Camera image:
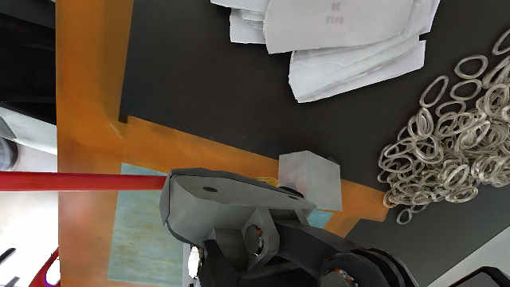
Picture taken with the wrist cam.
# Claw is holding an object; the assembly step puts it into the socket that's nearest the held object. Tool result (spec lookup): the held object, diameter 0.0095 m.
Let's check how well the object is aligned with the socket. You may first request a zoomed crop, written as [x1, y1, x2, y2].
[240, 150, 340, 250]
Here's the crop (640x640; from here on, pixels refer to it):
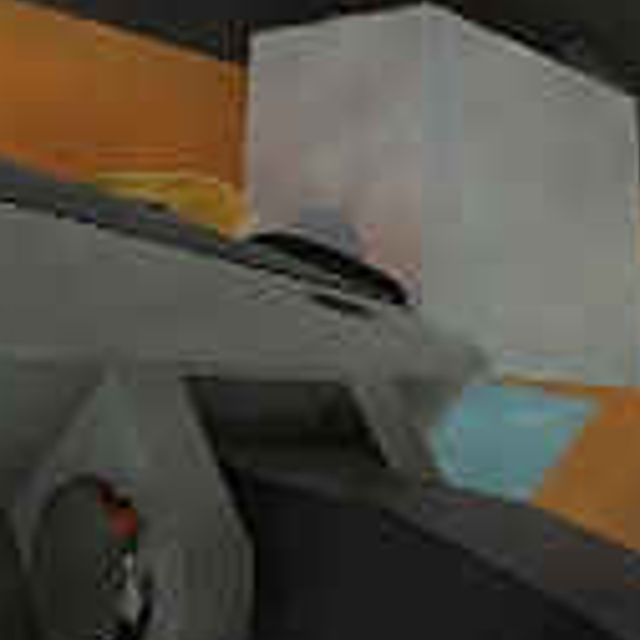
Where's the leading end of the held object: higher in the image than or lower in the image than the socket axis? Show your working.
Leading end at (257, 214), socket at (319, 260)
Gap along the axis ≈ 8.2 mm
Pushed straight in, it lands at (300, 223)
Its miss has a component of 31.4 px up in the image
Scale that way ≈ 8.16 px/mm
Offset = 31.4 / 8.16 = 3.8 mm
Answer: Higher
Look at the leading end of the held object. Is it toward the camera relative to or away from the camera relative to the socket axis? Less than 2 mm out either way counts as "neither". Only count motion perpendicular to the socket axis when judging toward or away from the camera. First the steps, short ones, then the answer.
Leading end at (257, 214), socket at (319, 260)
Gap along the axis ≈ 8.2 mm
Pushed straight in, it lands at (300, 223)
Its miss has a component of 25.2 px away from the camera
Scale that way ≈ 6.43 px/mm
Offset = 25.2 / 6.43 = 3.9 mm
Answer: Away
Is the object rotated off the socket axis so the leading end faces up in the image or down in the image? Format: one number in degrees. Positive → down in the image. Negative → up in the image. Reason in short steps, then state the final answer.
Leading end at (257, 214)
10 mm back along its center line: (202, 214)
If it were straight, that would be at (202, 202)
The difference has a component of 11.6 px down in the image
At about 8.72 px/mm, that's 11.6 / 8.72 = 1.3 mm
Its tail end leans asin(1.3 / 10) = 7° that way, so its leading end points up in the image
Answer: -7
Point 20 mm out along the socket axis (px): (210, 238)
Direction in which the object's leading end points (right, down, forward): [0.74, 0.15, 0.65]
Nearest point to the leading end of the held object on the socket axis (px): (277, 251)
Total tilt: 8°
